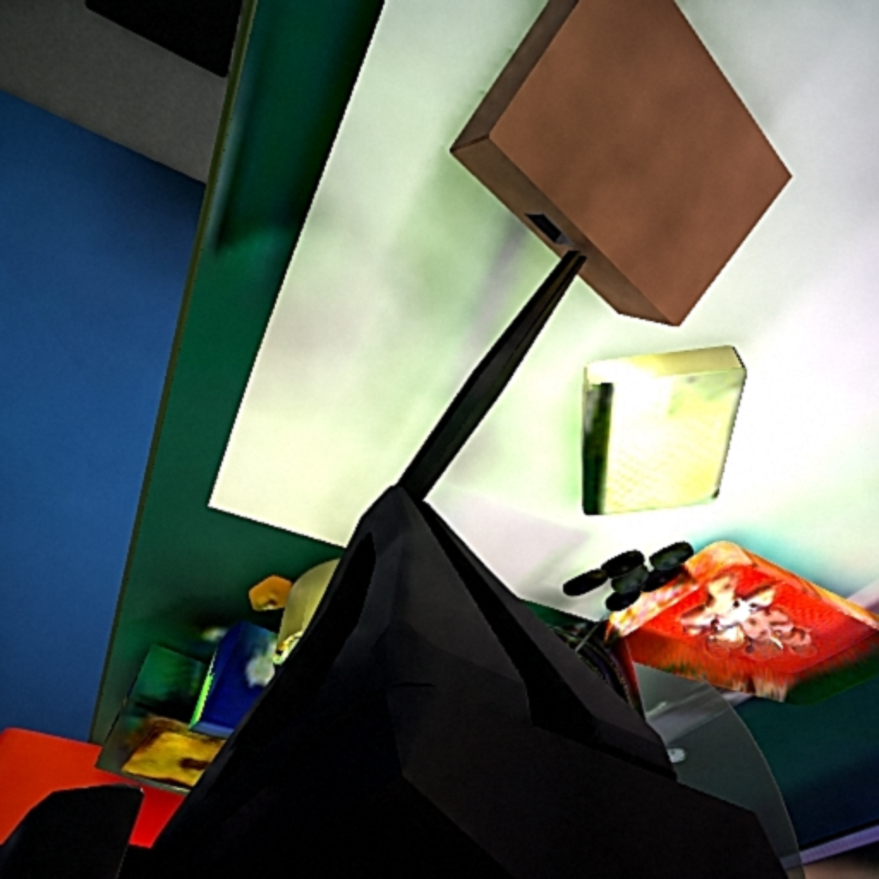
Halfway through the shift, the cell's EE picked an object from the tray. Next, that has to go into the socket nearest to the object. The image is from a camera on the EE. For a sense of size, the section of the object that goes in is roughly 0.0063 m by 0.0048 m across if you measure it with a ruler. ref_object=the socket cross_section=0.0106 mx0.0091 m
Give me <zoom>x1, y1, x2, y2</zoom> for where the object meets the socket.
<zoom>490, 190, 670, 370</zoom>
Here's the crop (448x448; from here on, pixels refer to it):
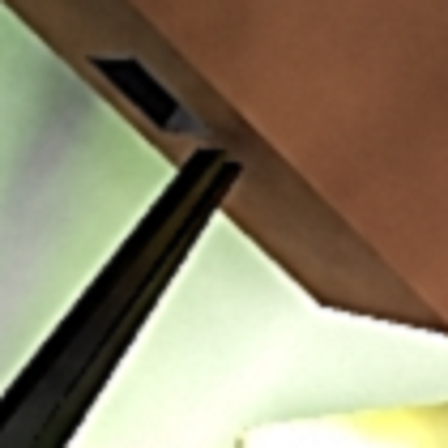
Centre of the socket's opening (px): [149, 96]
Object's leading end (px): [220, 156]
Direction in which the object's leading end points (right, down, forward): [0.57, -0.81, -0.12]
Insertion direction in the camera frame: [0.58, -0.81, -0.11]
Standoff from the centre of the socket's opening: 2 mm
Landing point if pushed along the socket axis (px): [231, 142]

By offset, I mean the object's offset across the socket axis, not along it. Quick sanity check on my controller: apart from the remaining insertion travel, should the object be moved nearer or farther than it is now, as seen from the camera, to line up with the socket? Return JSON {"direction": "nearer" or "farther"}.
{"direction": "farther"}

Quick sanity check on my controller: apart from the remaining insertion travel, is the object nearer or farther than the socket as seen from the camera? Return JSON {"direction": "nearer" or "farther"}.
{"direction": "nearer"}

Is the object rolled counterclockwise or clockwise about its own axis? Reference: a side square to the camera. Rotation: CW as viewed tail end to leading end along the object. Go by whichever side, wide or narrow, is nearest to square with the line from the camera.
Clockwise

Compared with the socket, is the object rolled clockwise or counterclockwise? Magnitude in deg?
Unclear from this view: somewhere between 26° clockwise and 4° counterclockwise. A closer look or another angle would help.

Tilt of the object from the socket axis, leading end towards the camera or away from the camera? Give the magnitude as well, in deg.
1° towards
